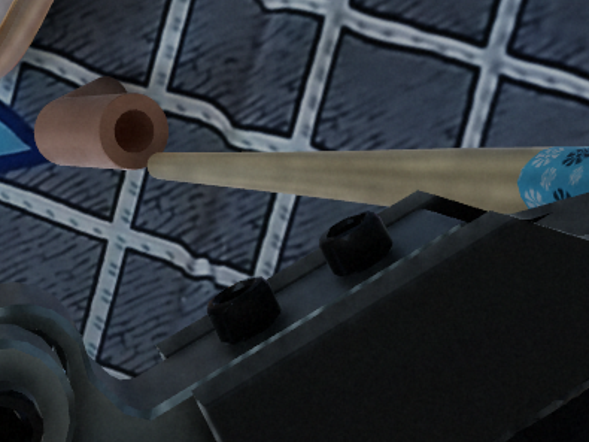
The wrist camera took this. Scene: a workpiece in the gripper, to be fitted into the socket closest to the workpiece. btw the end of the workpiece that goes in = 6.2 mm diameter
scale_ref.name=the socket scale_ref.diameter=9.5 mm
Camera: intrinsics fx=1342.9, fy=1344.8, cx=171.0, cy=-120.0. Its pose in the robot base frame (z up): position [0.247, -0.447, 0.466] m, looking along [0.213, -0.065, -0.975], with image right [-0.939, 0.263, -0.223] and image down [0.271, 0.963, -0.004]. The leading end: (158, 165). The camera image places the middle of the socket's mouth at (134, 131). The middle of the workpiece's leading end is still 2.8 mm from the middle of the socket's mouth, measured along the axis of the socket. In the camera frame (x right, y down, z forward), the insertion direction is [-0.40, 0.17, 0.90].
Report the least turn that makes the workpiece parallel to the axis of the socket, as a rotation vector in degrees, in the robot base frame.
[-2, -6, -1]

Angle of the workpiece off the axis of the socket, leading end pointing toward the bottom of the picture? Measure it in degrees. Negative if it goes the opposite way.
0.3

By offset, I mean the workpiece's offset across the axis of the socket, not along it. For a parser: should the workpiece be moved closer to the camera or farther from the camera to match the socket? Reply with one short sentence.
It should be moved closer to the camera.

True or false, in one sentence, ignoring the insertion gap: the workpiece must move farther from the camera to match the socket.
False, it must not move farther from the camera.

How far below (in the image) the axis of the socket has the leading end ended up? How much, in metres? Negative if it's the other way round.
0.0074

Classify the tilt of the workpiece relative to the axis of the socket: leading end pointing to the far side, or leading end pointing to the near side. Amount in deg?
far side, 6.6 deg

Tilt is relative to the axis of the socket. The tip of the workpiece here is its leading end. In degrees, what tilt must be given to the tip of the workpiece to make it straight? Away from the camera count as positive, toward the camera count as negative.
-6.6°

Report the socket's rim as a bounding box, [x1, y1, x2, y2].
[114, 109, 154, 153]

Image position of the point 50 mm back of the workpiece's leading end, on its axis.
(232, 169)

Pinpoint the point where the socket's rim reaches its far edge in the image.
(154, 131)

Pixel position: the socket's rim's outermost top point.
(135, 109)

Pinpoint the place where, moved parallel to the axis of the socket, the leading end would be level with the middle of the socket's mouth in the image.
(153, 165)

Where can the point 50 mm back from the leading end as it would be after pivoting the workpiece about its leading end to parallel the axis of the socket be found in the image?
(260, 171)
